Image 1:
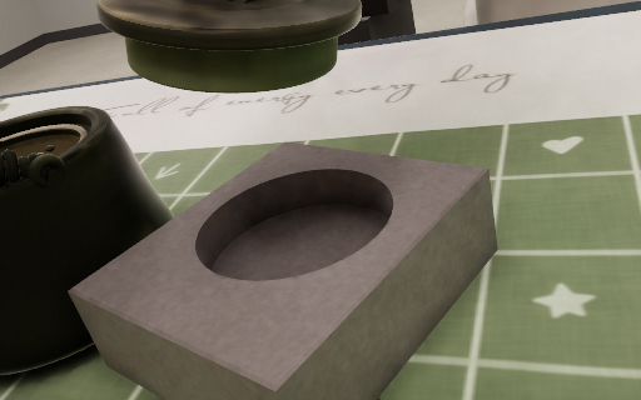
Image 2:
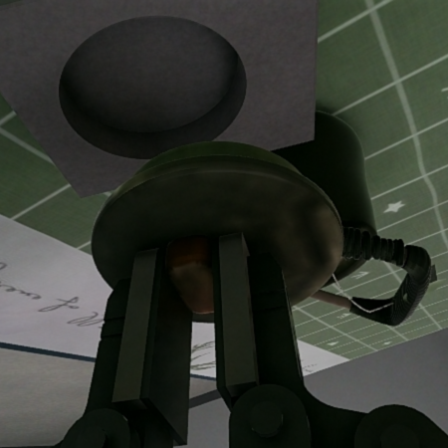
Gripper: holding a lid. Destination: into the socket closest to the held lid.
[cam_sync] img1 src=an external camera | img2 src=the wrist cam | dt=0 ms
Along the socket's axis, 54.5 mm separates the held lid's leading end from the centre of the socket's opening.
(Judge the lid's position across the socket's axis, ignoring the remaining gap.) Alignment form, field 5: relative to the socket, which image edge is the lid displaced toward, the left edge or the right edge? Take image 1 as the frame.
Left edge

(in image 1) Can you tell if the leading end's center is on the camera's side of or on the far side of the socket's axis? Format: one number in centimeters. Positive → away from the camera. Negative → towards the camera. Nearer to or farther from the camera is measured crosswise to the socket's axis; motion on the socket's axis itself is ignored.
-1.37

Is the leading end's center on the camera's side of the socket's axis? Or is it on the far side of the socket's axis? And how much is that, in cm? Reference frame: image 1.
Camera's side, 1.37 cm

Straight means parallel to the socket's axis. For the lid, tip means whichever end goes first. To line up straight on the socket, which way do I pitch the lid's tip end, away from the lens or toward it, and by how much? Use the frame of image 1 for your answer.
Toward the lens, 4°

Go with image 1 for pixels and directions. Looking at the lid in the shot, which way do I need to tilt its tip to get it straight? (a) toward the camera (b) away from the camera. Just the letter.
a

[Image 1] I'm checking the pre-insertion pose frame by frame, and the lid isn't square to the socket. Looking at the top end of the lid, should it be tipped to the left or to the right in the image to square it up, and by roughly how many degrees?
To the left, about 14°

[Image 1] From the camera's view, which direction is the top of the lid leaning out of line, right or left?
Right
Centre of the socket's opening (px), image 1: [293, 218]
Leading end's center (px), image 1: [234, 56]
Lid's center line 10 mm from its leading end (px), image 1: [232, 14]
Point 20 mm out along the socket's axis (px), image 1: [276, 158]
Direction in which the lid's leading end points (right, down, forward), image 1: [-0.03, 0.86, 0.51]
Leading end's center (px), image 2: [217, 216]
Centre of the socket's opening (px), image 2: [156, 99]
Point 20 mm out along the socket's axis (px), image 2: [165, 145]
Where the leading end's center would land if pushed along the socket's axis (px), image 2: [184, 70]
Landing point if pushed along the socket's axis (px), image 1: [290, 243]

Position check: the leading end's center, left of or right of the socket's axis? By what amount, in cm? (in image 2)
Right, 1.03 cm

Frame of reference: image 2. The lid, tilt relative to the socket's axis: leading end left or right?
Right

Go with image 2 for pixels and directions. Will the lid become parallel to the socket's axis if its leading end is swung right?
No

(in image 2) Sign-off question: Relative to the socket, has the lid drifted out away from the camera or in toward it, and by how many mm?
In toward the camera, 9.5 mm
